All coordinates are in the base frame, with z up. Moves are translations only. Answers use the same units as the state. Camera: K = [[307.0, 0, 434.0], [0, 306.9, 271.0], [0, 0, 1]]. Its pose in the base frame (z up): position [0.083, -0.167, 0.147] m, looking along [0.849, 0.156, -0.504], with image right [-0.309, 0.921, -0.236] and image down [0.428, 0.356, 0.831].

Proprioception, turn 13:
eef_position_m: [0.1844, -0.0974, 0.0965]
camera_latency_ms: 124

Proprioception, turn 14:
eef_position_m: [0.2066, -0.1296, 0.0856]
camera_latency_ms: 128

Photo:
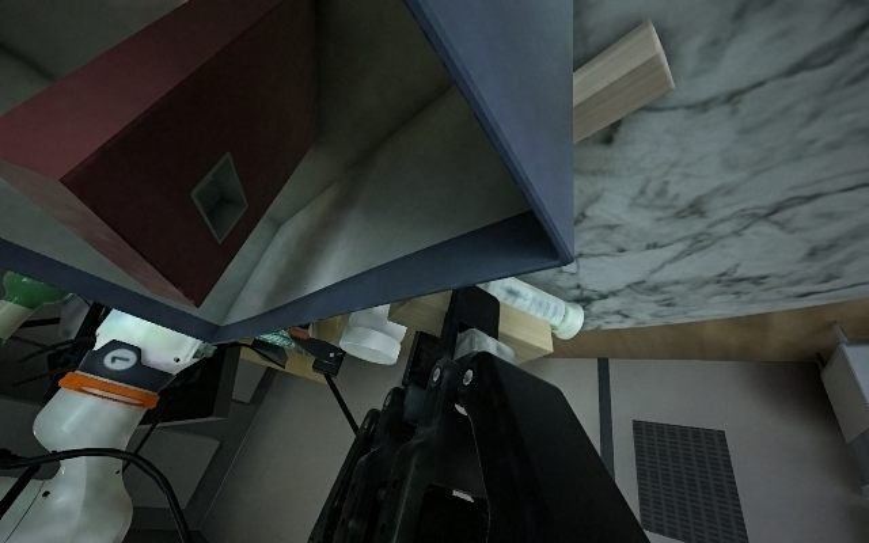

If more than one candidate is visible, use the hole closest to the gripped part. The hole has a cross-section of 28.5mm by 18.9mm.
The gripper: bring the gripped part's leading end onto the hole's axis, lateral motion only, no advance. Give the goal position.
[0.2012, -0.1296, 0.0775]
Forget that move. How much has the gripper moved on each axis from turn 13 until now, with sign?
[0.0222, -0.0322, -0.0109]
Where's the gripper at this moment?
[0.2066, -0.1296, 0.0856]
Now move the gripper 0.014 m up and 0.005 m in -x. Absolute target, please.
[0.2016, -0.1296, 0.0996]
